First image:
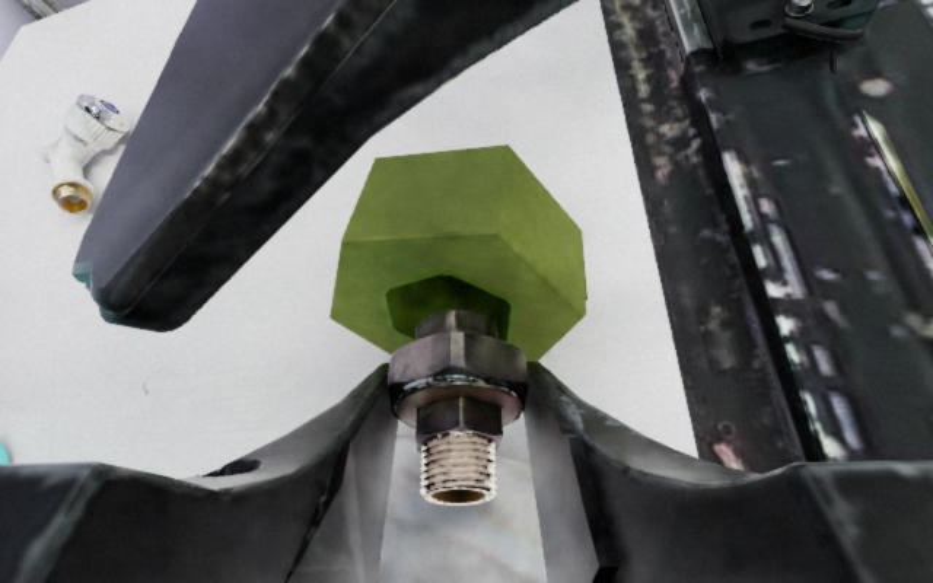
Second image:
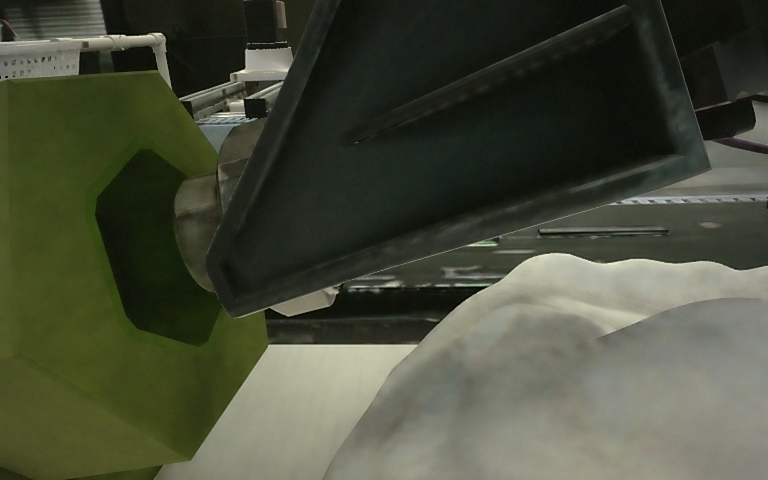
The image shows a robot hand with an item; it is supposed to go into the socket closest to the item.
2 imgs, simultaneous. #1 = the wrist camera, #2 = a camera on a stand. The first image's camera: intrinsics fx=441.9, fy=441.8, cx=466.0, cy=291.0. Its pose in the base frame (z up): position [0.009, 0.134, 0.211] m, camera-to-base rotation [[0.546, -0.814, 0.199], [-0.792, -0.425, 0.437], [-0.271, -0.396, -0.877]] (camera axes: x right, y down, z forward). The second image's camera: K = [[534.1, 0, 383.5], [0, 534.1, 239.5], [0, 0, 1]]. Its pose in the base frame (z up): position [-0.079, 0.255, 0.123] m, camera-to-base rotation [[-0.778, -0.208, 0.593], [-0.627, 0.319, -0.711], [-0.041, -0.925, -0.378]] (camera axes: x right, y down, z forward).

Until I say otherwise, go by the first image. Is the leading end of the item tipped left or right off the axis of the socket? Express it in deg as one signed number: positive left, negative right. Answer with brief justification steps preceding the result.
Leading end at (458, 329)
50 mm back along its center line: (458, 490)
If it were straight, that would be at (432, 489)
The difference has a component of 25.9 px right
At about 3.82 px/mm, that's 25.9 / 3.82 = 6.8 mm
Its tail end leans asin(6.8 / 50) = 8° that way, so its leading end points left
=> 8

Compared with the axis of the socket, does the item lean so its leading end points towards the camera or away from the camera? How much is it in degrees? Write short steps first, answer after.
Leading end at (458, 329)
50 mm back along its center line: (458, 490)
If it were straight, that would be at (432, 489)
The difference has a component of 1.2 px towards the camera
At about 0.96 px/mm, that's 1.2 / 0.96 = 1.2 mm
Its tail end leans asin(1.2 / 50) = 1° that way, so its leading end points away from the camera
=> 1° away

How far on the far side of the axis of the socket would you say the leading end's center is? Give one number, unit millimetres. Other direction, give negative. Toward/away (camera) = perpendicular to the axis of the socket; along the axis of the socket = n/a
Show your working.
The first image: leading end at (458, 329), socket at (448, 318)
The second image: leading end at (201, 239), socket at (174, 248)
Let g be the gap along the axis, d the offset away from the first image's camera, and s the offset to the right in the first image
s ≈ 3.7 mm
In the first image it looks 3.3 mm out along the axis: 0.83 g + 0.55 d - 0.01 s = 3.3
In the second image it looks -0.5 mm across the axis (down is positive): 0.99 d + 0.11 s = -0.5
Solving: g = 4.6 mm, d = -0.9 mm
=> -0.9

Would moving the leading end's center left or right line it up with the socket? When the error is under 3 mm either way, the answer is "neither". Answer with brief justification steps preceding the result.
Leading end at (458, 329), socket at (448, 318)
Gap along the axis ≈ 4.6 mm
Pushed straight in, it lands at (459, 318)
Its miss has a component of 11.0 px right
Scale that way ≈ 2.96 px/mm
Offset = 11.0 / 2.96 = 3.7 mm
=> Left

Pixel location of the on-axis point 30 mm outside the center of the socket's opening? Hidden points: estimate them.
(433, 400)

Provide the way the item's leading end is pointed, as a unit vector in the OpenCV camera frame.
[-0.01, -0.79, 0.62]

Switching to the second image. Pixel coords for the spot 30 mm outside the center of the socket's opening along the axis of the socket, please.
(297, 216)

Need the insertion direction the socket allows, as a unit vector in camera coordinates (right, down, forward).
[-0.95, 0.22, 0.23]

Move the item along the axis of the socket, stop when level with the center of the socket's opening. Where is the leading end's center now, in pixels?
(183, 243)

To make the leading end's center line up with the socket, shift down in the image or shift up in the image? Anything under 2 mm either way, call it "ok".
ok

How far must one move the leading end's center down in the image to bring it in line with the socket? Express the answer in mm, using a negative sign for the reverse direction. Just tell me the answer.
0.5

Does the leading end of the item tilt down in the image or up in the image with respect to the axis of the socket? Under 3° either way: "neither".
neither
